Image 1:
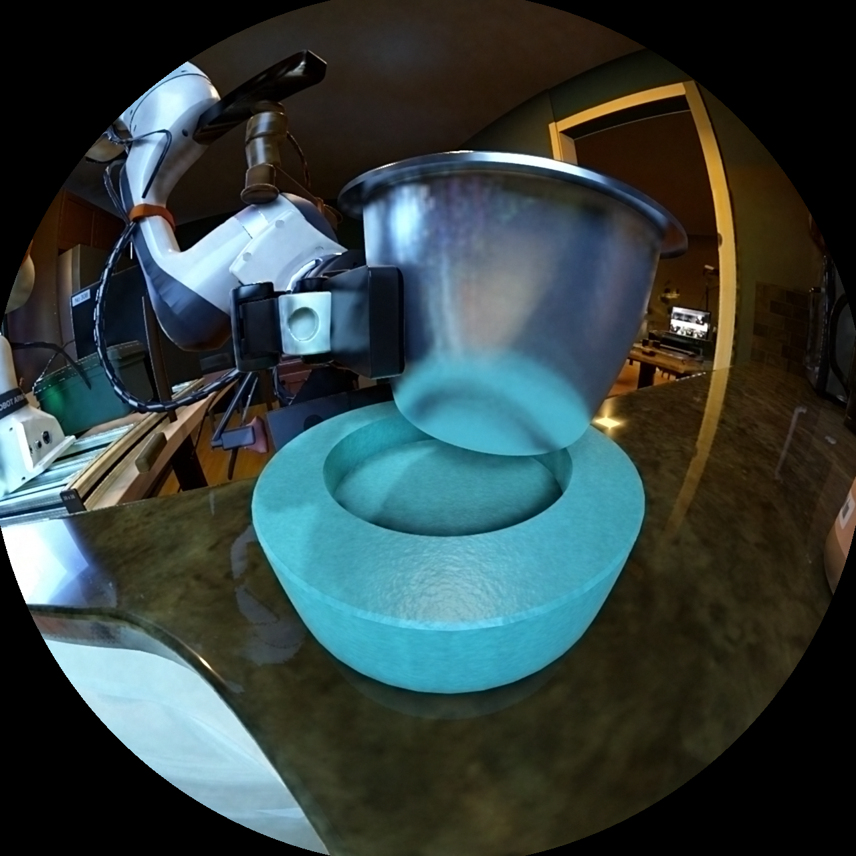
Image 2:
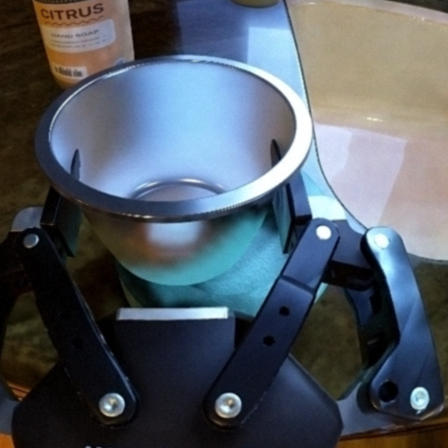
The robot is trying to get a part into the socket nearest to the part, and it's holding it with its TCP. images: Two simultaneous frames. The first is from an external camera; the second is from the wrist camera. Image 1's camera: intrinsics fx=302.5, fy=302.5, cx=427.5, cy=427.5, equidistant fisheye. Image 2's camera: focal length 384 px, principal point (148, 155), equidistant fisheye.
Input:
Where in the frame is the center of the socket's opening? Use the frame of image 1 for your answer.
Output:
(447, 450)
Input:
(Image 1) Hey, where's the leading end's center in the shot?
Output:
(491, 406)
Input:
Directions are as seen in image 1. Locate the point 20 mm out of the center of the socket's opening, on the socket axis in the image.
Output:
(445, 377)
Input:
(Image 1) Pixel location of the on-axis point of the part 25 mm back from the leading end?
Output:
(502, 327)
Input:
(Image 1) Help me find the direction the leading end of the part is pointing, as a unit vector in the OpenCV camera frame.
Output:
[-0.05, 0.87, 0.49]
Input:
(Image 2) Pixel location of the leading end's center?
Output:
(179, 228)
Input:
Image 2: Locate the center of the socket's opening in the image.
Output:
(226, 224)
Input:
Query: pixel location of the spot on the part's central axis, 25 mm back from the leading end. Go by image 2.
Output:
(176, 185)
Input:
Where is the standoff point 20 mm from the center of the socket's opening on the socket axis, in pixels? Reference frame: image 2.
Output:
(230, 198)
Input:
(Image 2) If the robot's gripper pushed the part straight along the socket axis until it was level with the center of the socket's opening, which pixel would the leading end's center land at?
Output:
(179, 236)
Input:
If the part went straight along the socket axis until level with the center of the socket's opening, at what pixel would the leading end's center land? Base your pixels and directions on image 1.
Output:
(490, 425)
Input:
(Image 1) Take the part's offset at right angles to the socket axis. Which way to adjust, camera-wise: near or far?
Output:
Near.
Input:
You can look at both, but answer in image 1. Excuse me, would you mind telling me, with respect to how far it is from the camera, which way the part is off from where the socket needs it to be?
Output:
Too far from the camera
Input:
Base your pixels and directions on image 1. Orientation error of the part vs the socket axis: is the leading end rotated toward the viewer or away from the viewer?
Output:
Away
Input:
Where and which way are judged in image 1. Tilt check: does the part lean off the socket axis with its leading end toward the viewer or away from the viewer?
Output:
Away
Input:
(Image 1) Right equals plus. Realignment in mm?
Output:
-12.6 mm
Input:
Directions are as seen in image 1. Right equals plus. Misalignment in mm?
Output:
12.6 mm
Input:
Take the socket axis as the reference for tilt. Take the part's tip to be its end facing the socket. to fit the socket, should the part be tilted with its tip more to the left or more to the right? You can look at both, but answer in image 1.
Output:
right
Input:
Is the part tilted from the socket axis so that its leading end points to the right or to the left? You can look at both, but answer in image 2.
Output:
Right
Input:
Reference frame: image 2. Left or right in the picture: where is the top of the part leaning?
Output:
Left
